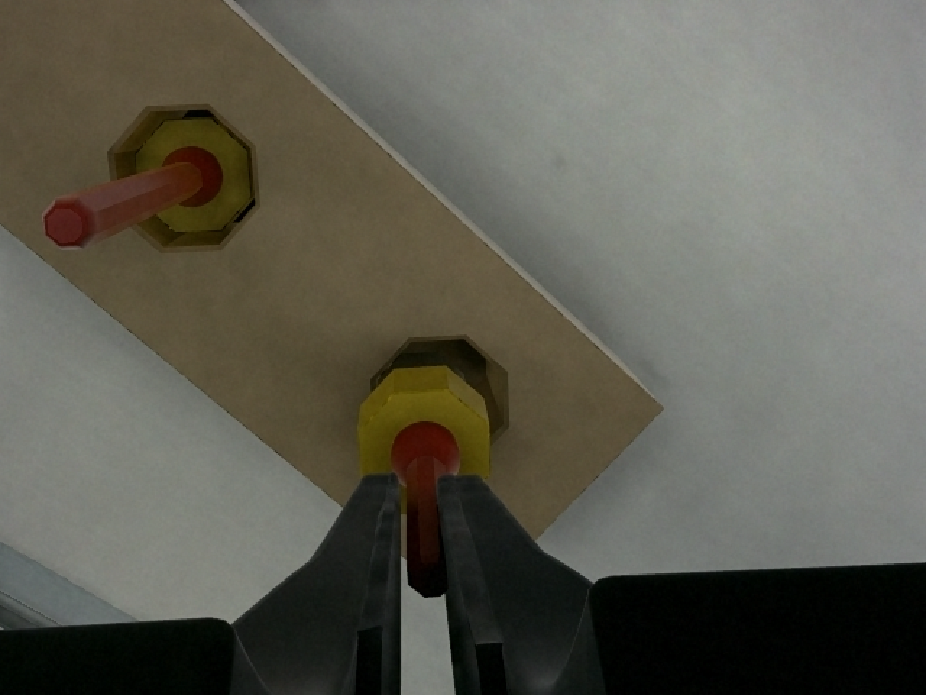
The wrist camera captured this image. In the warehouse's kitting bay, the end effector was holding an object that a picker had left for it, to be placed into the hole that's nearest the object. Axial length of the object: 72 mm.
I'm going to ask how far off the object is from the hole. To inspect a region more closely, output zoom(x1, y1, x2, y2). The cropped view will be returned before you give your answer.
zoom(270, 260, 540, 530)
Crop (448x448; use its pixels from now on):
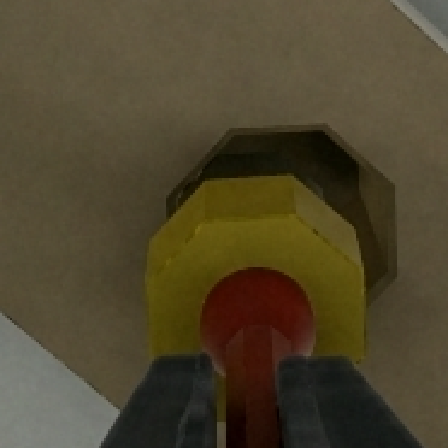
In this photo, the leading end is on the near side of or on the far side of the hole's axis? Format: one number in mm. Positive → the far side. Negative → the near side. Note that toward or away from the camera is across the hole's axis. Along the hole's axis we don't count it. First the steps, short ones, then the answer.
Leading end at (252, 220), hole at (283, 237)
Gap along the axis ≈ 2.3 mm
Pushed straight in, it lands at (251, 215)
Its miss has a component of 26.5 px to the near side
Scale that way ≈ 8.49 px/mm
Offset = 26.5 / 8.49 = 3.1 mm
Final answer: -3.1
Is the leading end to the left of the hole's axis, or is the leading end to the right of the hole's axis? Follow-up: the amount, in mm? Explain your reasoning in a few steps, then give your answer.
Leading end at (252, 220), hole at (283, 237)
Gap along the axis ≈ 2.3 mm
Pushed straight in, it lands at (251, 215)
Its miss has a component of 28.2 px left
Scale that way ≈ 8.81 px/mm
Offset = 28.2 / 8.81 = 3.2 mm
Final answer: Left, 3.2 mm
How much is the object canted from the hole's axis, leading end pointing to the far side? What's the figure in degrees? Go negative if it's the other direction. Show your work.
Leading end at (252, 220)
50 mm back along its center line: (261, 408)
If it were straight, that would be at (269, 375)
The difference has a component of 31.9 px to the far side
At about 11.07 px/mm, that's 31.9 / 11.07 = 2.9 mm
Its rear end leans asin(2.9 / 50) = 3° that way, so its leading end points to the near side
Final answer: -3
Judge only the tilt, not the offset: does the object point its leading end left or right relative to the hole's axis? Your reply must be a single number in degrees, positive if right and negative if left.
1
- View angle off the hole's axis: 16 degrees
